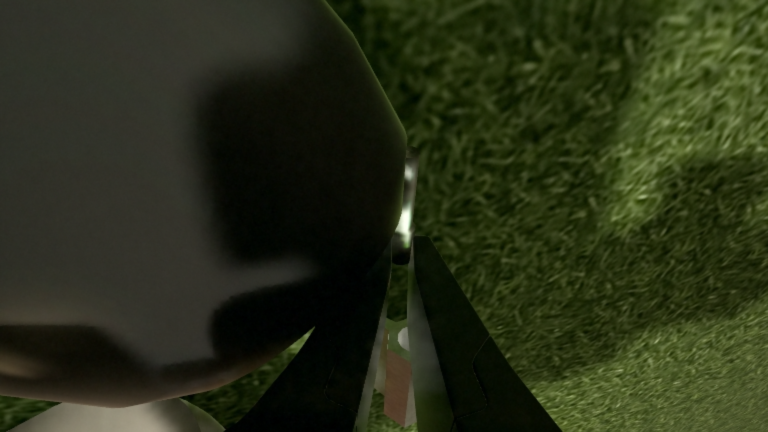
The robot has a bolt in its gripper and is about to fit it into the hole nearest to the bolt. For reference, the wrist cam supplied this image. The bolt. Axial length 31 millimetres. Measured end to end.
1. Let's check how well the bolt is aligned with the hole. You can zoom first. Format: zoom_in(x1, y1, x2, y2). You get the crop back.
zoom_in(200, 132, 500, 432)
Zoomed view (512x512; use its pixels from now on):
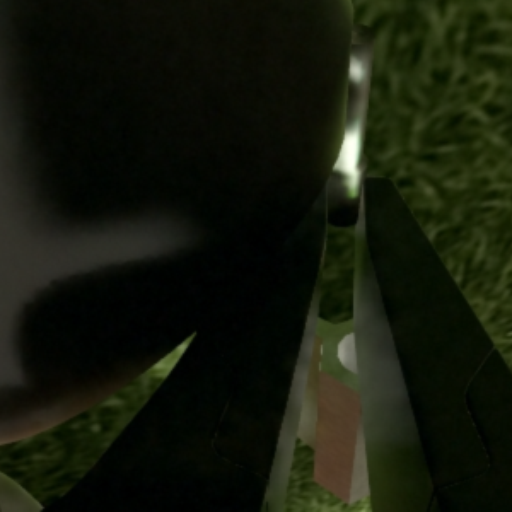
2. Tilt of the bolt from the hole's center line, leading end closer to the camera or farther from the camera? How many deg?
1° farther
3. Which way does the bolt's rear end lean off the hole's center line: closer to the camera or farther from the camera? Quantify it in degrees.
1° closer
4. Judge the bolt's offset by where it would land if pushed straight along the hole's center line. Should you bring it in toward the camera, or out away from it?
In toward the camera
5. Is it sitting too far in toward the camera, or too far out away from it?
Too far out away from it
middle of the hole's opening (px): (363, 352)
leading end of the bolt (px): (341, 212)
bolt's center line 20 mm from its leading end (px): (351, 105)
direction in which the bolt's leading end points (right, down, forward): [-0.04, 0.75, 0.67]
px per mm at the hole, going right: 6.1
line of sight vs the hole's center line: 35°
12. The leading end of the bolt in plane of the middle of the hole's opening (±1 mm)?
no
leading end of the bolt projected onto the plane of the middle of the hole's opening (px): (333, 334)
